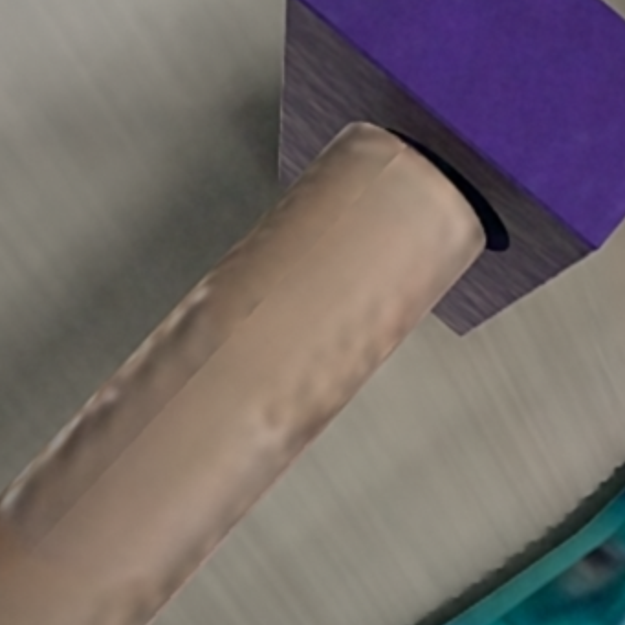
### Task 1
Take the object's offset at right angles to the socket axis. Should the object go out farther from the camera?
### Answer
Yes
